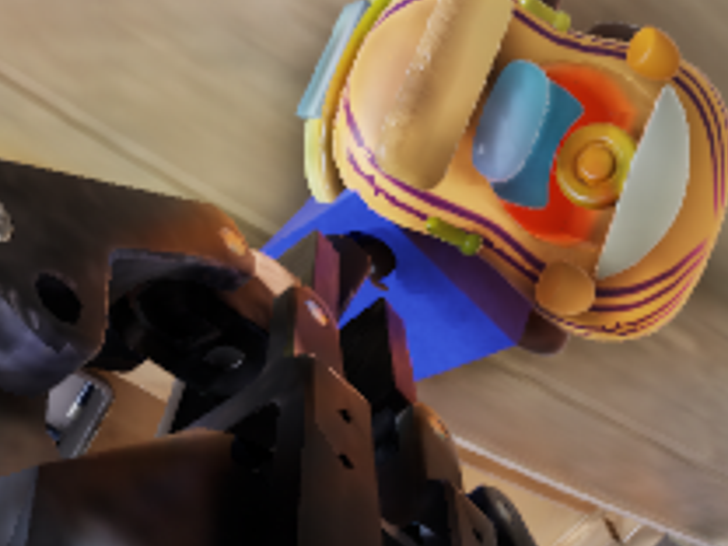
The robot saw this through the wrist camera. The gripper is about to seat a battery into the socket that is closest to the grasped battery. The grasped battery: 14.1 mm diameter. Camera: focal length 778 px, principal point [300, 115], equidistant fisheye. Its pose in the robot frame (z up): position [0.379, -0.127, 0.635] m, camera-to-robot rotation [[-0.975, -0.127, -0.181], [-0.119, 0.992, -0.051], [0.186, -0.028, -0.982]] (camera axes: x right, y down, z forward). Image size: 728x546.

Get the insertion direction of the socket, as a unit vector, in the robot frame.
[-0.51, -0.62, -0.60]
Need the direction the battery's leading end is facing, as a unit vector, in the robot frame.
[-0.51, -0.61, -0.60]
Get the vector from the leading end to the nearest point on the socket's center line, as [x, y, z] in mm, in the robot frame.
[-3.4, 6.2, -3.5]
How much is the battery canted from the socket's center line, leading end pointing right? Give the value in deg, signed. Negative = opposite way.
0
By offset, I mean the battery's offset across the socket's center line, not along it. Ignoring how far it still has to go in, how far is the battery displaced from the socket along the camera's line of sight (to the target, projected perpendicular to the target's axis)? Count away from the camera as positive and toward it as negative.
-6.5 mm
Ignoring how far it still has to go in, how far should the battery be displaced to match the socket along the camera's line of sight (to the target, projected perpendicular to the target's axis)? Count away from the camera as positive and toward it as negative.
+6.5 mm
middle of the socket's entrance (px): [366, 256]
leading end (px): [344, 256]
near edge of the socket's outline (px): [378, 237]
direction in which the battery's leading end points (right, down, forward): [0.46, -0.53, 0.71]
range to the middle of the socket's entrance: 19.3 cm
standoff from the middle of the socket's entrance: 9.0 mm
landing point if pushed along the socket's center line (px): [360, 231]
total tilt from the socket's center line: 0°
